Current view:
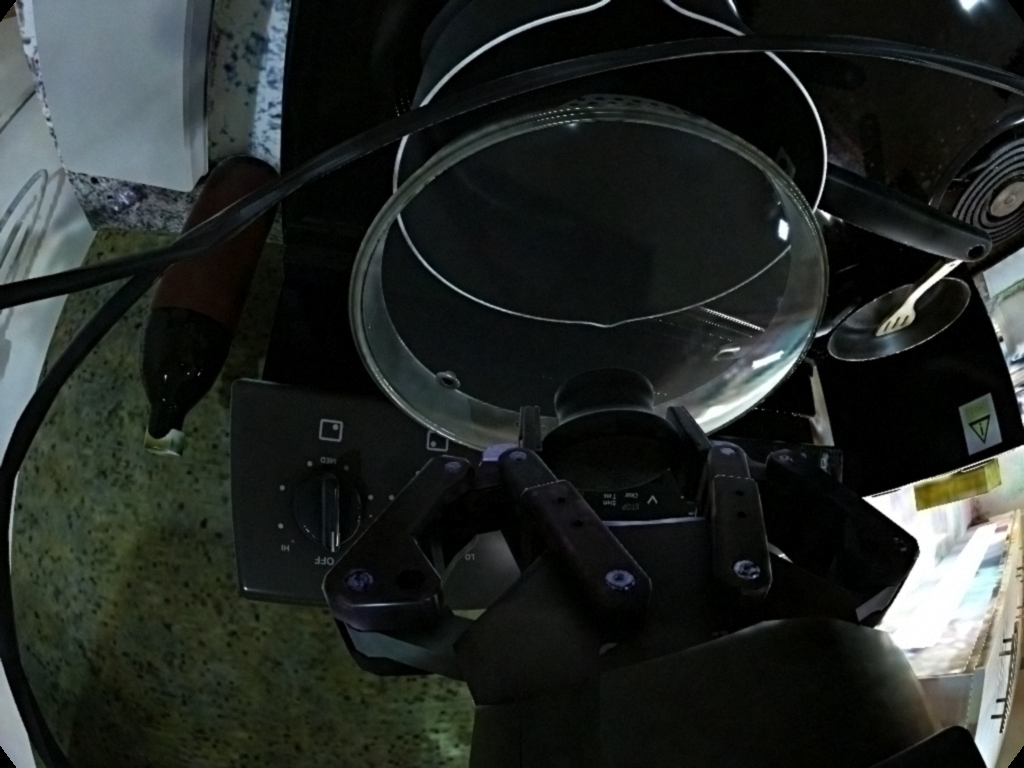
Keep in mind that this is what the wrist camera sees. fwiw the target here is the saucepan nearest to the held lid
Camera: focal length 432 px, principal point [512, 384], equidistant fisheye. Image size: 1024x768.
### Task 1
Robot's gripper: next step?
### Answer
Tilt the held lid's back end 15 deg away from the camera, pivoting on its leading end. Shift the held lid 21 mm right and 20 mm towards the camera. Then push it straight in.
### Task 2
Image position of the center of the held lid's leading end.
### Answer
[592, 306]
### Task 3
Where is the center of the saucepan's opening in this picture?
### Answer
[620, 215]
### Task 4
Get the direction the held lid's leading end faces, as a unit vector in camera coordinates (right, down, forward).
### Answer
[0.03, -0.81, 0.59]
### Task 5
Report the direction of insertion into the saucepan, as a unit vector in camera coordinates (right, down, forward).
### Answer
[-0.02, -0.93, 0.37]
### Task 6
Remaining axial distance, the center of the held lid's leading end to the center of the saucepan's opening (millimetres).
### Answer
36 mm
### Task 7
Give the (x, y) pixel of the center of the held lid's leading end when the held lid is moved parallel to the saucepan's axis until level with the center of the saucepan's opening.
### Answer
[583, 247]
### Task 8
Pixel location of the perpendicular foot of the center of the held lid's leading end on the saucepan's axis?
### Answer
[633, 276]
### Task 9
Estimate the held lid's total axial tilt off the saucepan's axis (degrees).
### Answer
15
